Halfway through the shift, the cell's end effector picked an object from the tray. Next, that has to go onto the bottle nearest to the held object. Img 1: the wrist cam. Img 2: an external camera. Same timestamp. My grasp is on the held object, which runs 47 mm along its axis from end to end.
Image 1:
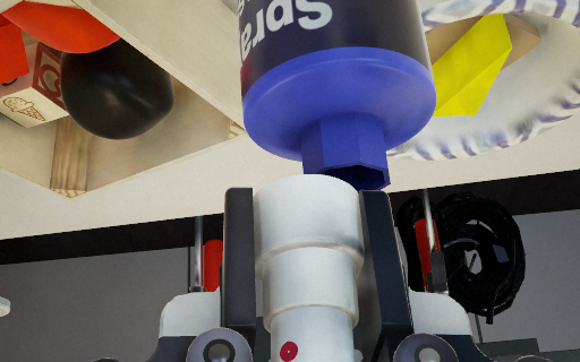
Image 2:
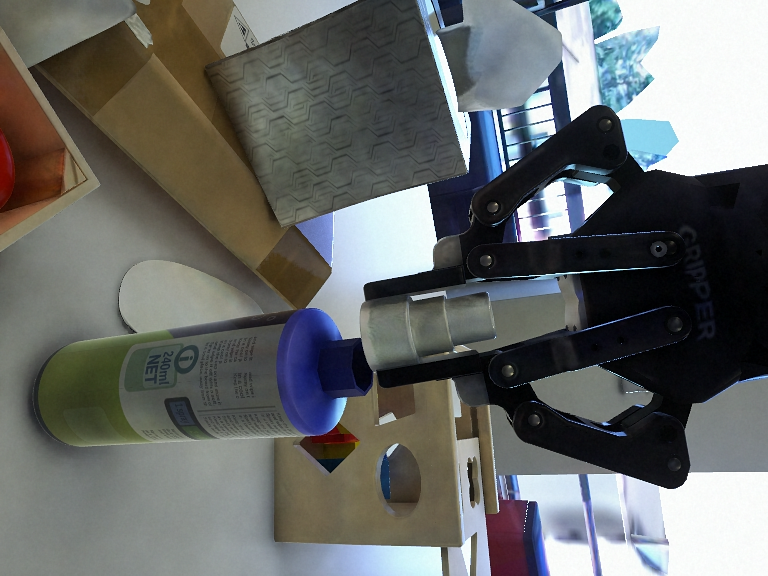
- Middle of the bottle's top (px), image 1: (348, 183)
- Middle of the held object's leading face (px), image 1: (305, 205)
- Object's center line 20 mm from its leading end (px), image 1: (309, 278)
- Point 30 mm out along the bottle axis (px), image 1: (362, 300)
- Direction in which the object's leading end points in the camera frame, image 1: [-0.04, -0.81, 0.58]
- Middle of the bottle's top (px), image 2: (362, 366)
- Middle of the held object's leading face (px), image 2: (369, 337)
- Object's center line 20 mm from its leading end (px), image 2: (421, 328)
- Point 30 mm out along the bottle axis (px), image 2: (437, 359)
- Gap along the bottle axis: 5 mm
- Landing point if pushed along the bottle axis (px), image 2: (357, 338)
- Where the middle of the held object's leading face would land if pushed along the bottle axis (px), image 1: (303, 187)

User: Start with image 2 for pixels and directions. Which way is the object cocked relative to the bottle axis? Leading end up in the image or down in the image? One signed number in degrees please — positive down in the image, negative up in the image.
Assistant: +2.9

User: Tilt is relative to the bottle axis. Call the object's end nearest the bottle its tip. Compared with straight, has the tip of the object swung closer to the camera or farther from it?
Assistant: closer

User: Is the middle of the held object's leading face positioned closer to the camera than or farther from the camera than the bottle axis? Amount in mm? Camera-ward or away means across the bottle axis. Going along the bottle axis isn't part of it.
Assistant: 2 mm closer

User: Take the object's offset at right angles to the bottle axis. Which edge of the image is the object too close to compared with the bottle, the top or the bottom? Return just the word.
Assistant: top

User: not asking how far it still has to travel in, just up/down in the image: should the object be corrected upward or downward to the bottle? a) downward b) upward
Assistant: a
